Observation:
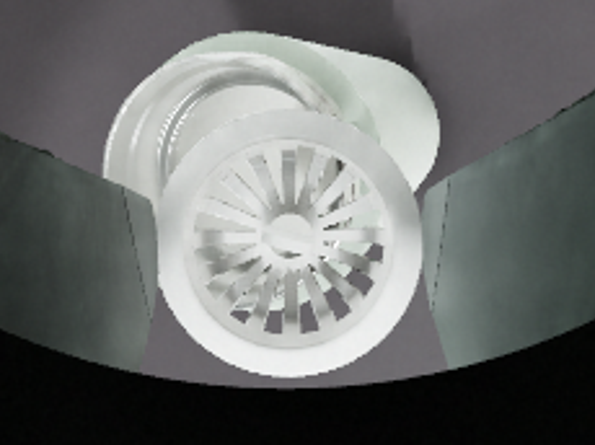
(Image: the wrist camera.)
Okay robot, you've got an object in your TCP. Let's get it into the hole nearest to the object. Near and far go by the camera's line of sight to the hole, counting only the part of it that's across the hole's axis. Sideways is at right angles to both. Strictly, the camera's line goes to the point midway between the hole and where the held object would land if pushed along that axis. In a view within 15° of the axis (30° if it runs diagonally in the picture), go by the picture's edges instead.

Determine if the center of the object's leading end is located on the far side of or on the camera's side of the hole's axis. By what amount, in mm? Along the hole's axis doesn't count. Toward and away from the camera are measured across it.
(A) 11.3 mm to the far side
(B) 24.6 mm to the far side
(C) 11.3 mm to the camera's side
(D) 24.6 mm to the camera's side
C
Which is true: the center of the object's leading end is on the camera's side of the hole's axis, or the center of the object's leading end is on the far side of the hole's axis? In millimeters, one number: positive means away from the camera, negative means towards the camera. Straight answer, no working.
-11.3
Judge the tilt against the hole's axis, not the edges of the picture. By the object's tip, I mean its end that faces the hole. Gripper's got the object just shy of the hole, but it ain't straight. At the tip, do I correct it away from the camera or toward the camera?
Toward
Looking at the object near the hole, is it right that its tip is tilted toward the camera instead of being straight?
No
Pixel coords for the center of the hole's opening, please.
(215, 184)
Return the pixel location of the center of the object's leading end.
(289, 235)
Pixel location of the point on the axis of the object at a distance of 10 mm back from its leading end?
(288, 241)
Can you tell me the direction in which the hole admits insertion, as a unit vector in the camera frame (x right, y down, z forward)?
[0.24, -0.04, 0.97]
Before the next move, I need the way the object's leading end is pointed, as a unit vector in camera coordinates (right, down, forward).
[-0.01, 0.07, 1.00]
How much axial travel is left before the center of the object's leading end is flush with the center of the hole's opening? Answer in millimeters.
6.6 mm
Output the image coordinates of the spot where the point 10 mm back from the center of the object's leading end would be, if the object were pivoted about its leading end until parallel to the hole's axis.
(273, 247)
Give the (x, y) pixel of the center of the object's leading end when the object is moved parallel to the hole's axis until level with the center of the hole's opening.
(299, 228)
